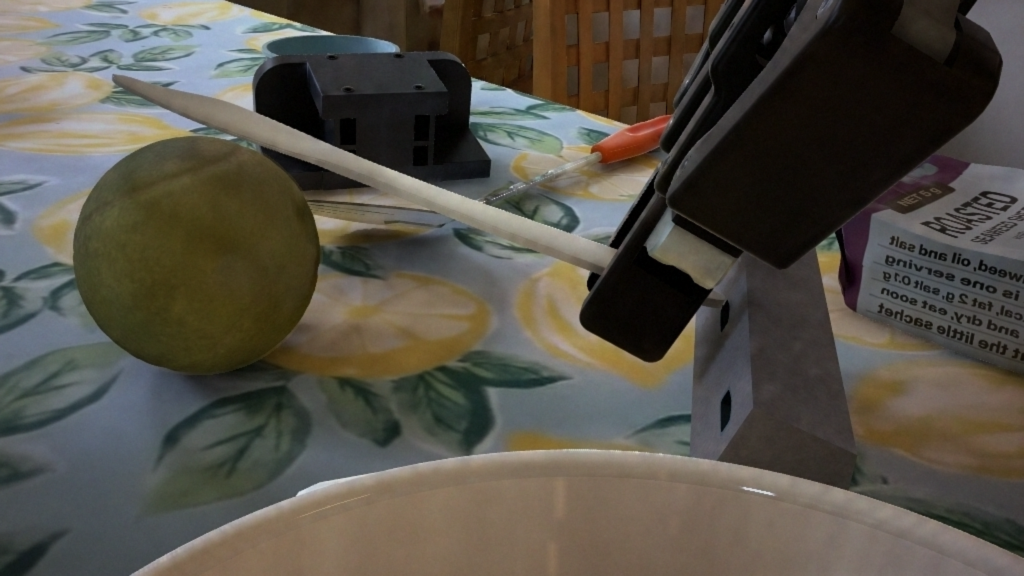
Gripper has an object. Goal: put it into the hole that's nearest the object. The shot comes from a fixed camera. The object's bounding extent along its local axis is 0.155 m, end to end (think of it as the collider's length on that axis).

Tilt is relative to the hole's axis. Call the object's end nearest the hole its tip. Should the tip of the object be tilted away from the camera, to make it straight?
Yes
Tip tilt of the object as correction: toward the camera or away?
As correction, the tip should be tilted 3° away from the camera.
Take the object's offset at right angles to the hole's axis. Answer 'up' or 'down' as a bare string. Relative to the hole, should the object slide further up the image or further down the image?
down
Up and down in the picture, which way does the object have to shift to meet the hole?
Down
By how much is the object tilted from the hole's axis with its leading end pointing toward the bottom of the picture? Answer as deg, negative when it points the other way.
-4
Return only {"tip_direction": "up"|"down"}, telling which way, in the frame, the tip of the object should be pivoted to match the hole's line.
{"tip_direction": "down"}
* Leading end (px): [722, 302]
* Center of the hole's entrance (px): [724, 314]
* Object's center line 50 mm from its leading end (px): [524, 228]
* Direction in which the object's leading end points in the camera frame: [0.94, 0.35, -0.03]
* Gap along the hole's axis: 2 mm
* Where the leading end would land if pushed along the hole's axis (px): [730, 305]
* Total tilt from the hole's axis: 5°
